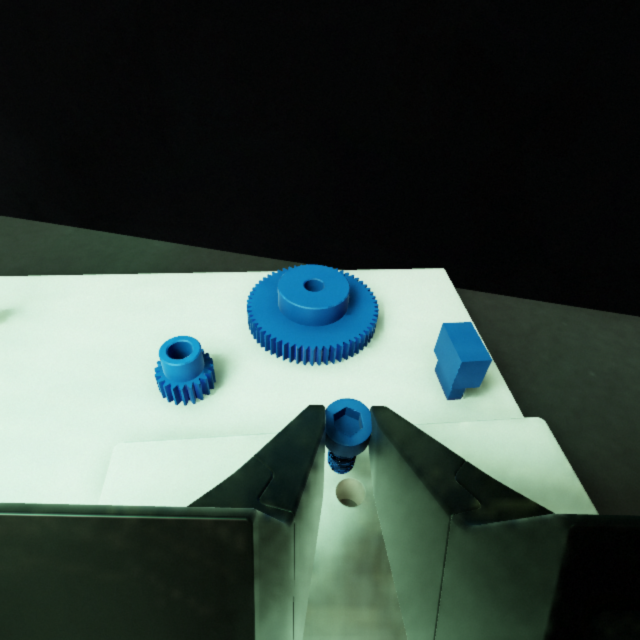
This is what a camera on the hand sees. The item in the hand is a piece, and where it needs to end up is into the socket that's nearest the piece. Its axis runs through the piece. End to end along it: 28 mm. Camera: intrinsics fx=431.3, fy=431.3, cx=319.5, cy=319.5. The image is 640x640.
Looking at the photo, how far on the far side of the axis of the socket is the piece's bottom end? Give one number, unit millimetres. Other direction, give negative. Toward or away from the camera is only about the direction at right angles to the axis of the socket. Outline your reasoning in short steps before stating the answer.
Lower end at (341, 460), socket at (350, 492)
Gap along the axis ≈ 11.5 mm
Pushed straight in, it lands at (337, 479)
Its miss has a component of 9.7 px further from the camera
Scale that way ≈ 3.04 px/mm
Offset = 9.7 / 3.04 = 3.2 mm
So: +3.2
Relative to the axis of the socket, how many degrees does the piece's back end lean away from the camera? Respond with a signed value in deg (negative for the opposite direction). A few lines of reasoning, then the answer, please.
If it were straight, the piece would be seen about 30° from end-on
It's seen about 19° from end-on
Its back end leans 30 - 19 = 11° nearer to the camera, so its lower end points further from the camera
So: -11
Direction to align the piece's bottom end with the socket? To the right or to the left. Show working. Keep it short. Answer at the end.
Lower end at (341, 460), socket at (350, 492)
Gap along the axis ≈ 11.5 mm
Pushed straight in, it lands at (337, 479)
Its miss has a component of 14.9 px to the left
Scale that way ≈ 3.24 px/mm
Offset = 14.9 / 3.24 = 4.6 mm
So: right
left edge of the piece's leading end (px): (327, 456)
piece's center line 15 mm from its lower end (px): (344, 441)
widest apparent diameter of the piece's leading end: 28 px
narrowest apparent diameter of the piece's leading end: 27 px
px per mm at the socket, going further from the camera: 3.1
